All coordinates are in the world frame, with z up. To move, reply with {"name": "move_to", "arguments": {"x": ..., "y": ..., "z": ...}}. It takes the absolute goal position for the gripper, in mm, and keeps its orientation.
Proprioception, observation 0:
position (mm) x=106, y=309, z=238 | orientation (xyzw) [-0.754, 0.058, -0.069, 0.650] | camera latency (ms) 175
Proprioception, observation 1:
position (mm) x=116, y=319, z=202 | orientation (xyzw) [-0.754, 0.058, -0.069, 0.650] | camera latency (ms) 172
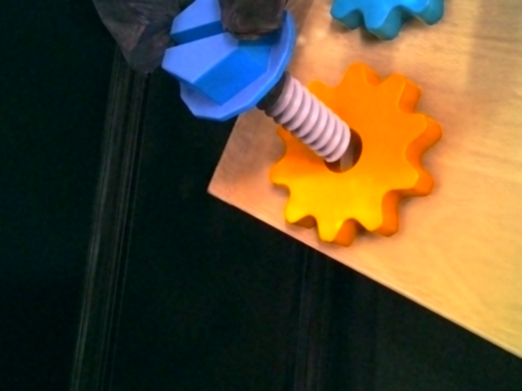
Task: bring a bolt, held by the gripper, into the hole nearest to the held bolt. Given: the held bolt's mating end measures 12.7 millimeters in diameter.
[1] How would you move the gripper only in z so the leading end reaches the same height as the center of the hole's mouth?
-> {"name": "move_to", "arguments": {"x": 116, "y": 319, "z": 198}}
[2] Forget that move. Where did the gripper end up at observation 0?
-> x=106, y=309, z=238
